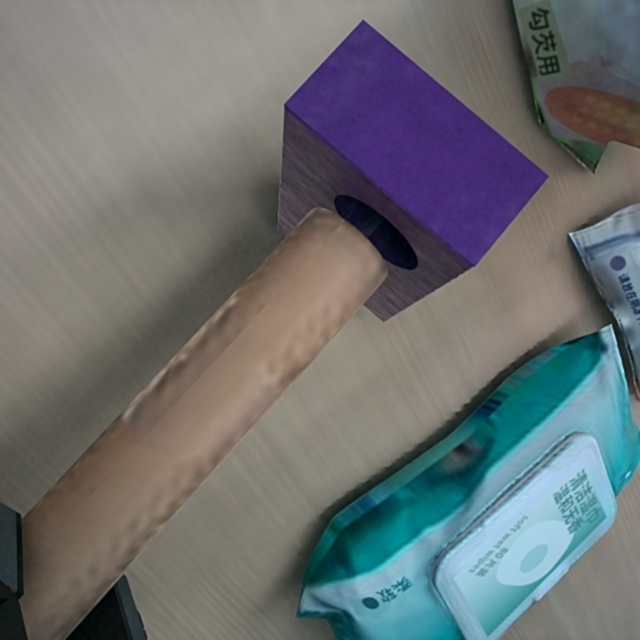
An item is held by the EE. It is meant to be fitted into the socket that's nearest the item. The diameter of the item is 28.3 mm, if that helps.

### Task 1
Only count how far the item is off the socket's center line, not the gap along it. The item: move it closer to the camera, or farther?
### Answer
Closer

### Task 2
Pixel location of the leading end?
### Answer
(351, 242)

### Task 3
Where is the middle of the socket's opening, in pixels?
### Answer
(375, 233)

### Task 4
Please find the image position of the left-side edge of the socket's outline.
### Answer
(334, 197)

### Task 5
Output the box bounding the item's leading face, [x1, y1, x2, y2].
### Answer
[313, 205, 390, 276]

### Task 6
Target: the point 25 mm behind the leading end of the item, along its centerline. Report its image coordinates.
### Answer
(291, 307)

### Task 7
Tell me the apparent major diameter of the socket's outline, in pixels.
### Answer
108 px

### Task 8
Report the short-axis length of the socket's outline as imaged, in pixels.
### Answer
34 px

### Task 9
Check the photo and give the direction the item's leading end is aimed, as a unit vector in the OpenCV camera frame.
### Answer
[0.66, -0.73, 0.15]

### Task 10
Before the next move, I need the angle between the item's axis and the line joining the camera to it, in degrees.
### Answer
74 degrees

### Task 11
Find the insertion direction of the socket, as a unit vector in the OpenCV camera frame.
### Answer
[0.64, -0.75, 0.15]

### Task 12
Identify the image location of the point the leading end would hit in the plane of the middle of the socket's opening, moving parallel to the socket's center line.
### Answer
(363, 227)
